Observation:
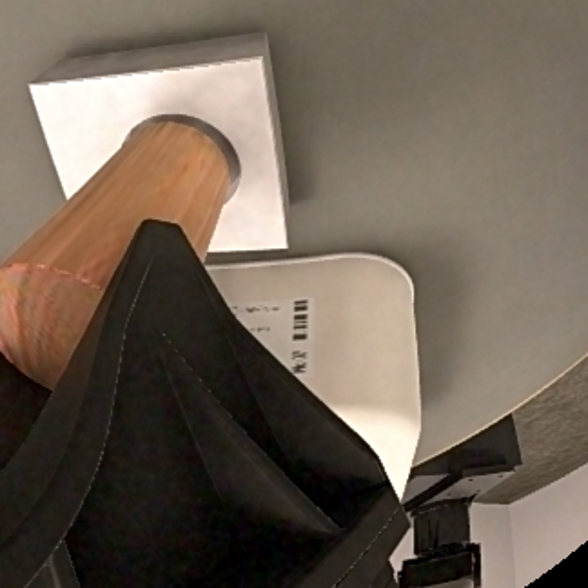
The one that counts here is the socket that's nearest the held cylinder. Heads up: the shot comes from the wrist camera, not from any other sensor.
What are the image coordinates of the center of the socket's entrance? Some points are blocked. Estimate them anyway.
(178, 168)
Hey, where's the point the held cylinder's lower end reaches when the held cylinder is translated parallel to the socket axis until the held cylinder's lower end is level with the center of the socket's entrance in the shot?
(176, 167)
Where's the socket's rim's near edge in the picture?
(199, 118)
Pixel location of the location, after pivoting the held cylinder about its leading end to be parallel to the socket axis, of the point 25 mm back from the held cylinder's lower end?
(155, 215)
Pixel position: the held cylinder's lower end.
(172, 175)
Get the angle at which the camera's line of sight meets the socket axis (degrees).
36
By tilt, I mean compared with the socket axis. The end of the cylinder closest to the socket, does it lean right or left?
It leans right.
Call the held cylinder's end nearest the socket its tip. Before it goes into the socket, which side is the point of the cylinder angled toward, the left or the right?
It's angled toward the right.
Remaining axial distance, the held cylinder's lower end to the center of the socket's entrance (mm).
5.7 mm
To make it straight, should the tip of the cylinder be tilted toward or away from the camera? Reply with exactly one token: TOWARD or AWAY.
TOWARD
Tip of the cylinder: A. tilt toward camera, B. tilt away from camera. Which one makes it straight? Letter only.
A
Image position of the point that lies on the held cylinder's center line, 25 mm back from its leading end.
(153, 206)
